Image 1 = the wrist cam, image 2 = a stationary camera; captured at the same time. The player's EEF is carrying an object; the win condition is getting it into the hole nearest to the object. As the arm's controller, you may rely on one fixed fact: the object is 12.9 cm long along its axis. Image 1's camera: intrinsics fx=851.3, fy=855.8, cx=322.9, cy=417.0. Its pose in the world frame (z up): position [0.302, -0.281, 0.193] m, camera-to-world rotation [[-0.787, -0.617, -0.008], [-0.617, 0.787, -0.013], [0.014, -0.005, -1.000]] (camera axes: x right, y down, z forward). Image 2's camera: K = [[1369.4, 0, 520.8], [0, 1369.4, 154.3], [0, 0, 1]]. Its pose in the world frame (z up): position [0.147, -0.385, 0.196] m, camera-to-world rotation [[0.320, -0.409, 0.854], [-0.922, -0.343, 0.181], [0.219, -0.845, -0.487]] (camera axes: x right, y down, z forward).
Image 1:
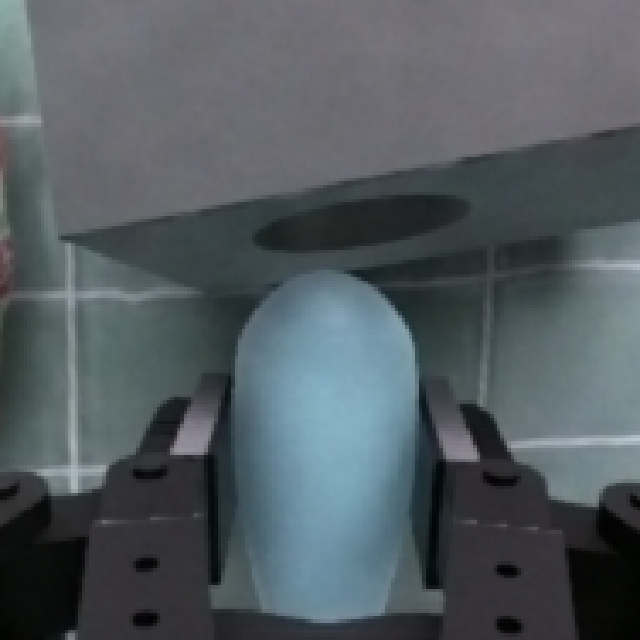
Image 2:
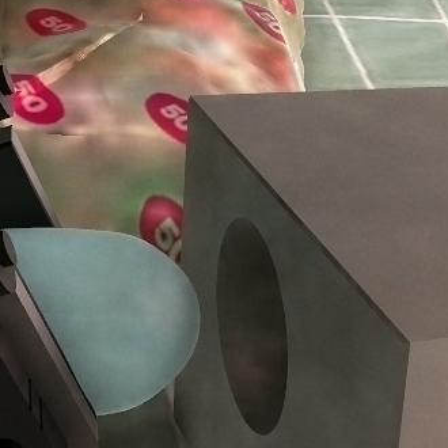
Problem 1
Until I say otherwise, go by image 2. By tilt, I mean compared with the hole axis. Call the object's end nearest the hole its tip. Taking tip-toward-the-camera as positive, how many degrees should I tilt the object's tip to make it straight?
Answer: -7 degrees
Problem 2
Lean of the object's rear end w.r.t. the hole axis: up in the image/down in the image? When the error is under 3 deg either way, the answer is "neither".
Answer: Up
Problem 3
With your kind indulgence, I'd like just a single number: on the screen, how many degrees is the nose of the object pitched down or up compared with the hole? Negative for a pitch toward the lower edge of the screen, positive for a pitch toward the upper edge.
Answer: -5°
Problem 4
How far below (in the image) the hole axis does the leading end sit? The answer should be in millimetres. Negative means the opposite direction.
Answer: -2.2
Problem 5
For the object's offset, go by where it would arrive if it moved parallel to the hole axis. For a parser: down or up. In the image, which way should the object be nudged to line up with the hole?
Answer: down
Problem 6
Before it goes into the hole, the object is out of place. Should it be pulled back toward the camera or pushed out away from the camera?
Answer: Pulled back
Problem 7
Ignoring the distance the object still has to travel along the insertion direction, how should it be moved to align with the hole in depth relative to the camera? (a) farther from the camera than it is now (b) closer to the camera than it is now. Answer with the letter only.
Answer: b
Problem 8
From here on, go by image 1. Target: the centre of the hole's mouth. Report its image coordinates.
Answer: (361, 226)
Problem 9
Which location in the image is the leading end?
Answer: (326, 272)
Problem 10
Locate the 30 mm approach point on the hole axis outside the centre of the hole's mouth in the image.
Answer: (386, 404)
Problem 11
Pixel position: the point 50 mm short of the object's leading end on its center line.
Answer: (324, 566)
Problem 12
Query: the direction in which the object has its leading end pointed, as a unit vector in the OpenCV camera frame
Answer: [0.01, -1.00, 0.00]
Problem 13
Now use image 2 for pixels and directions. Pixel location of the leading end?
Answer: (199, 318)
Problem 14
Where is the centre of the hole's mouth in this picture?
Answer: (249, 325)
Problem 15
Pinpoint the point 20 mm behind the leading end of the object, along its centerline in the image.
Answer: (75, 322)
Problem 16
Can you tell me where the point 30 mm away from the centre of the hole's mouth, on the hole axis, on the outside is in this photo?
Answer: (63, 348)
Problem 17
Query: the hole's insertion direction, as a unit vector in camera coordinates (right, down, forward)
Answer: [0.87, -0.06, 0.49]
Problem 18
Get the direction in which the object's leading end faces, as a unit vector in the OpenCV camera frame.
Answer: [0.93, 0.02, 0.38]
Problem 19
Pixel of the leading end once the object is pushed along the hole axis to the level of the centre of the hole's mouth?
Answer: (235, 314)
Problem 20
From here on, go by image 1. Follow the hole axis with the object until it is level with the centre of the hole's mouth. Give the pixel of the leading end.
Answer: (321, 235)
